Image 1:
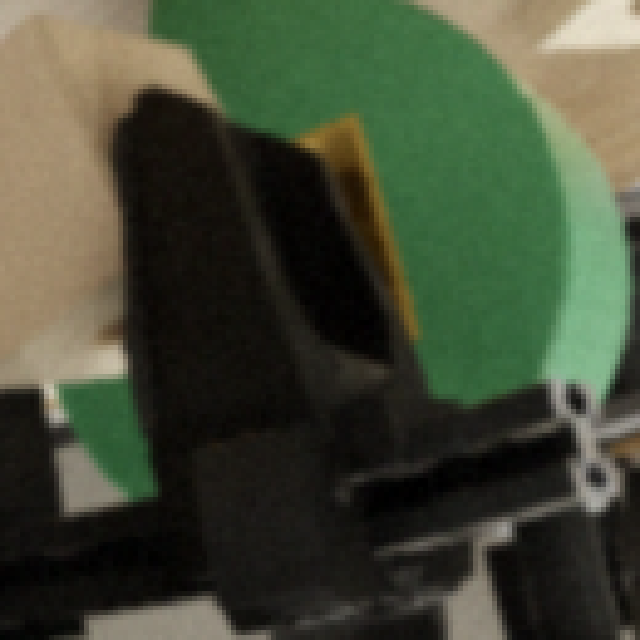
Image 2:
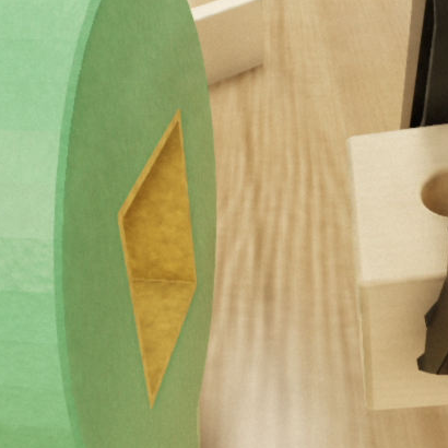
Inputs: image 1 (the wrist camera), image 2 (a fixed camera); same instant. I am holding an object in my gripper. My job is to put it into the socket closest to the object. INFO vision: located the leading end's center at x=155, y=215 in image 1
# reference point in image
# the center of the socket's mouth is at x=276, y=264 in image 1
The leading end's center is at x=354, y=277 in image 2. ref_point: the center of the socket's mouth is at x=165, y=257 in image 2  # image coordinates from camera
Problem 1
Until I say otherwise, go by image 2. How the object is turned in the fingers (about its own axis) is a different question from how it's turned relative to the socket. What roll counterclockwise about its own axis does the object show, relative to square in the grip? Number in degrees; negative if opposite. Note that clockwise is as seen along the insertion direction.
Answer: 14

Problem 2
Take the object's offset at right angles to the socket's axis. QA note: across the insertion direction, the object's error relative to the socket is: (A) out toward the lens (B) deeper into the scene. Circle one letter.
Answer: B

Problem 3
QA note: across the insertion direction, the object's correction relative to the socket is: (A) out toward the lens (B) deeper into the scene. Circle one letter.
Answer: A

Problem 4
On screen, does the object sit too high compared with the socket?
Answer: No

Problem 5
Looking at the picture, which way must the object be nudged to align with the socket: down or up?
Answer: Up

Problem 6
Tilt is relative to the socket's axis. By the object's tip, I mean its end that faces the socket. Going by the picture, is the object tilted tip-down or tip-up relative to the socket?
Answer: tip-down

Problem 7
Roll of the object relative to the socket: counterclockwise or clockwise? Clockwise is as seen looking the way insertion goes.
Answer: counterclockwise
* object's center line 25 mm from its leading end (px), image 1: x=18, y=209
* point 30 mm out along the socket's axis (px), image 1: x=165, y=232
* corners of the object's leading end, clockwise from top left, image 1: x=27, y=182, x=190, y=46, x=305, y=250, x=120, y=378
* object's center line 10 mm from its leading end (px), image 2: x=420, y=270
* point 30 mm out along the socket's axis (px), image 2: x=356, y=266
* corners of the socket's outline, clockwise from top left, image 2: x=178, y=119, x=194, y=283, x=151, y=397, x=122, y=219
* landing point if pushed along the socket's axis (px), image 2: x=168, y=268
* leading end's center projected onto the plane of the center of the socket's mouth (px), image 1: x=266, y=249
